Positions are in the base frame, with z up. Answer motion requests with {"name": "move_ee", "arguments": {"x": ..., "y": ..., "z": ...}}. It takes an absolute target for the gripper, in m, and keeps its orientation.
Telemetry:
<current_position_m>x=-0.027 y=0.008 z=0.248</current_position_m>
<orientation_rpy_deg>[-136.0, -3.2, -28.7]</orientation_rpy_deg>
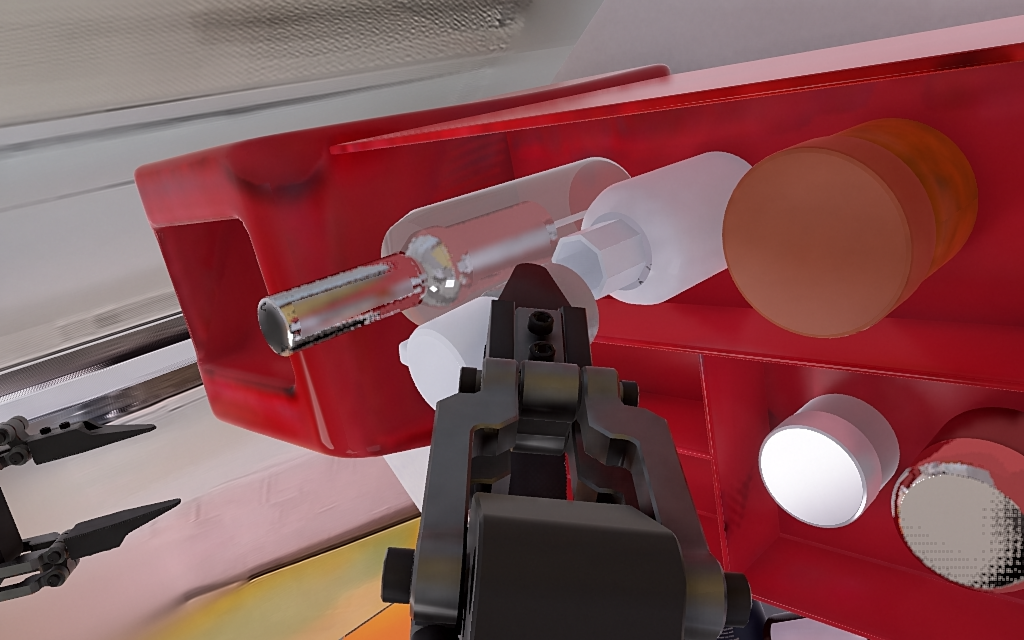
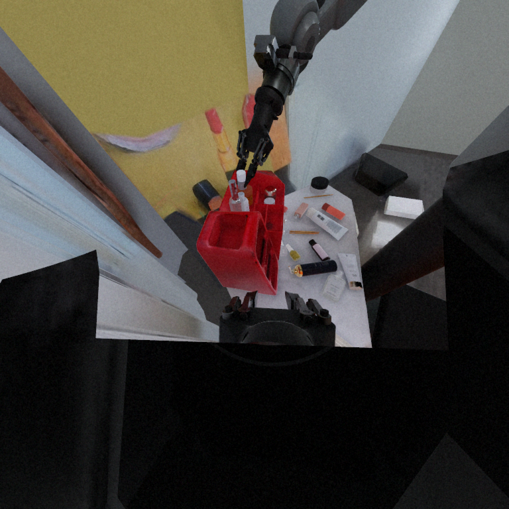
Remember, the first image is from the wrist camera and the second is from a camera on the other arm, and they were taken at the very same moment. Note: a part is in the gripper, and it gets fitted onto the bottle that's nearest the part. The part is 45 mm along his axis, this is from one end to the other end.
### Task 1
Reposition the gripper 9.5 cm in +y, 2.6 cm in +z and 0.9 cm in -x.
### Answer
{"name": "move_ee", "arguments": {"x": -0.036, "y": 0.103, "z": 0.274}}
